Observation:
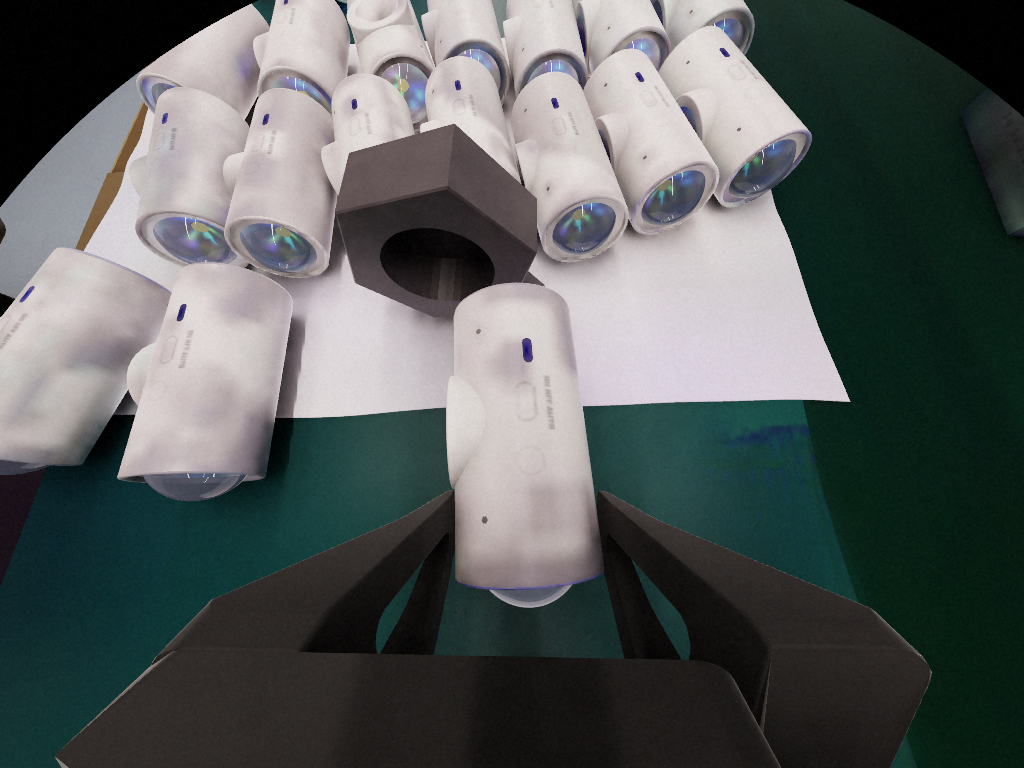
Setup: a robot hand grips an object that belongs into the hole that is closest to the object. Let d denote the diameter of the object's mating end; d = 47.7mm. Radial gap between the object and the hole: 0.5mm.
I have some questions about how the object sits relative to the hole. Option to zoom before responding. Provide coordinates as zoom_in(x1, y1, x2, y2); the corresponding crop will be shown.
zoom_in(220, 170, 810, 760)
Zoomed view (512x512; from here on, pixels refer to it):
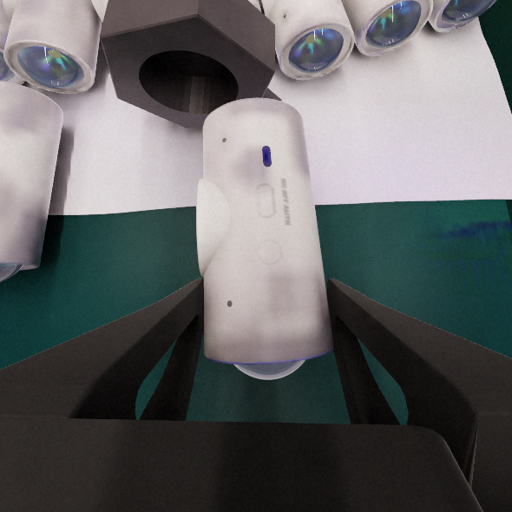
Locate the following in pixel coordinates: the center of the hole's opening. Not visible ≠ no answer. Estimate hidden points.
(190, 86)
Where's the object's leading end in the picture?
(253, 126)
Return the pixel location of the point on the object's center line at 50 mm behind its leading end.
(260, 228)
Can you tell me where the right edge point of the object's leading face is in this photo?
(300, 127)
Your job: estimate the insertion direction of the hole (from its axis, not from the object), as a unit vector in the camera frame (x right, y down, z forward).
[0.02, -0.95, 0.33]
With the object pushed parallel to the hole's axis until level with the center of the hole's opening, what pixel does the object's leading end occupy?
(254, 89)
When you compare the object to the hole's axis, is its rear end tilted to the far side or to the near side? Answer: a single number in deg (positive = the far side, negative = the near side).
-1
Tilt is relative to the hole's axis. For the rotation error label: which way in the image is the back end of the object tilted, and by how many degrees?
Right, 5°
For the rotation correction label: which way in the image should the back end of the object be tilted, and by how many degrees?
Left, 5°
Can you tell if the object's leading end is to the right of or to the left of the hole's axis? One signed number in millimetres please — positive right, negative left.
32.0
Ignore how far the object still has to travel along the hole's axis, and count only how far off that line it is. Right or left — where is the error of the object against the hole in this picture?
Right
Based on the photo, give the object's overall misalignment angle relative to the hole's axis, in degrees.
5°
